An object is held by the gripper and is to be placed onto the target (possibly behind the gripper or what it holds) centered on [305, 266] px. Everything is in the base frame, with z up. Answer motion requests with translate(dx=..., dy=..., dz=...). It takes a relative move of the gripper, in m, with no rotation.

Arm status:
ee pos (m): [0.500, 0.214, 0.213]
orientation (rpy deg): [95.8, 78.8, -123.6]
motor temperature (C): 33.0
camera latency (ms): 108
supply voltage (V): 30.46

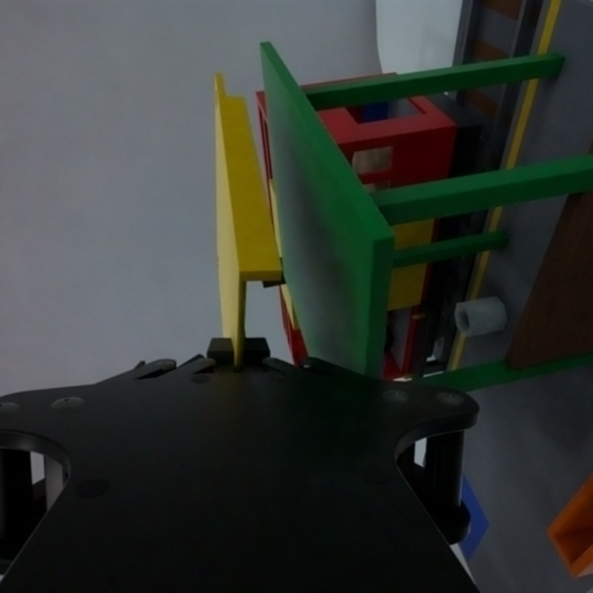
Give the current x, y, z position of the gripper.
[0.500, 0.214, 0.213]
